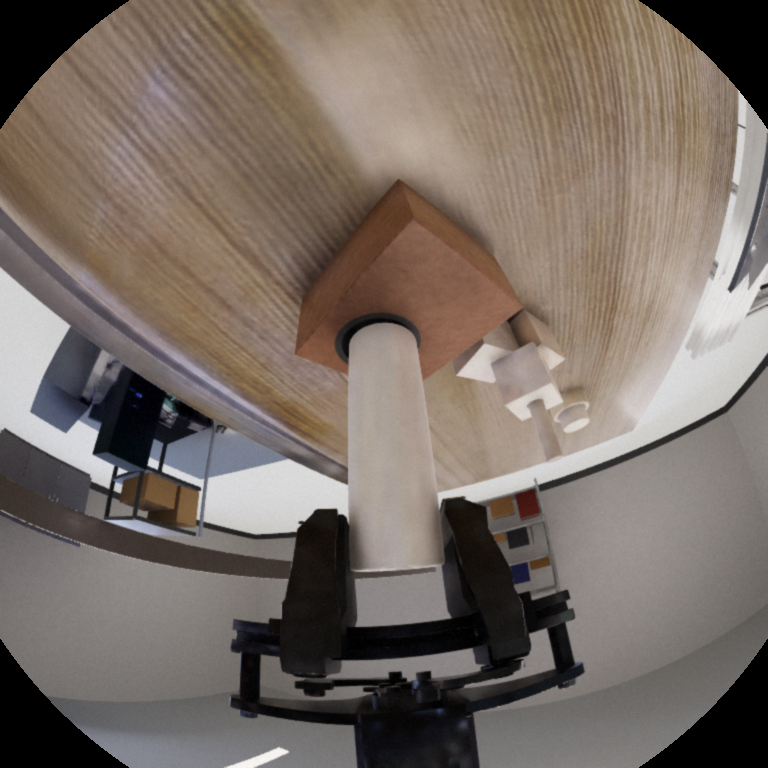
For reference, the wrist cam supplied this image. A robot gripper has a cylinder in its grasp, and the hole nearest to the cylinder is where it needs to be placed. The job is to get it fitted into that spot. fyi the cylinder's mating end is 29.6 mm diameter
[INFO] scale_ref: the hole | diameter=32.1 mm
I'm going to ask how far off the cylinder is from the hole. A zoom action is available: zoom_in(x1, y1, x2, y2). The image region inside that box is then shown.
zoom_in(160, 270, 540, 650)
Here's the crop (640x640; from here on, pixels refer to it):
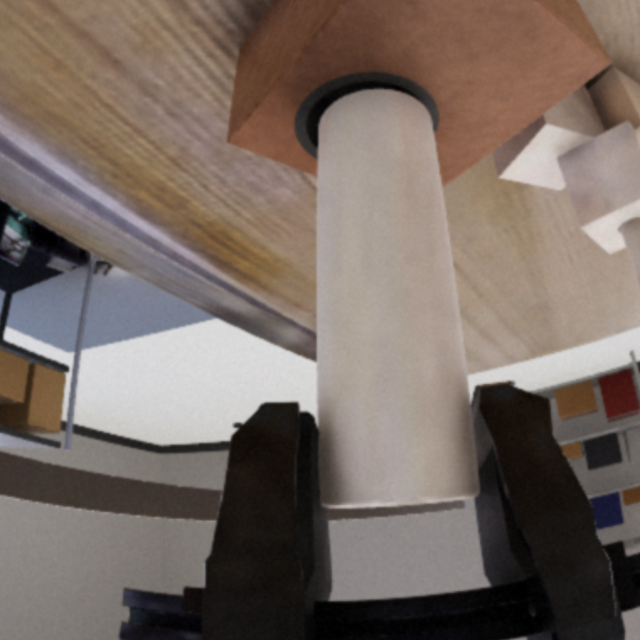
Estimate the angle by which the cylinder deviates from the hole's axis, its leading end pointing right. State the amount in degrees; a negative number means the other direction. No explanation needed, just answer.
2
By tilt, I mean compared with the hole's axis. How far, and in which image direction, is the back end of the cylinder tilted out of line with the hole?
2° to the left
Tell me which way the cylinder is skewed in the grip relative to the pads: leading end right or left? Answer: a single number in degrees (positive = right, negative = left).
1
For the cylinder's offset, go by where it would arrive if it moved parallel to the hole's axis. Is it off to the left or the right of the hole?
right
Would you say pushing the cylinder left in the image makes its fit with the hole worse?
No
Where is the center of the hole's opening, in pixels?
(367, 125)
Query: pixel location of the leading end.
(375, 129)
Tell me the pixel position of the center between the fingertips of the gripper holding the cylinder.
(394, 411)
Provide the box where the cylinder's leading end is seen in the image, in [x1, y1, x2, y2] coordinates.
[318, 88, 431, 163]
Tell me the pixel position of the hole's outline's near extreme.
(362, 81)
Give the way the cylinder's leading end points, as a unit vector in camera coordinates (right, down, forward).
[-0.06, -0.82, 0.57]
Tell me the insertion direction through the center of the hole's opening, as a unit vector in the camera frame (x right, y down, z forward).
[-0.08, -0.82, 0.57]
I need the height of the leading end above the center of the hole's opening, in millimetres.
1.9
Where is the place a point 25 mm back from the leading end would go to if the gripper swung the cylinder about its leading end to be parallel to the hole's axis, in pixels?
(384, 209)
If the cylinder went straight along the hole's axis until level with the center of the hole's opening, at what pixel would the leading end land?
(374, 123)
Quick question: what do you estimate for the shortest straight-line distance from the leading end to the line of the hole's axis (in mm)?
2.1
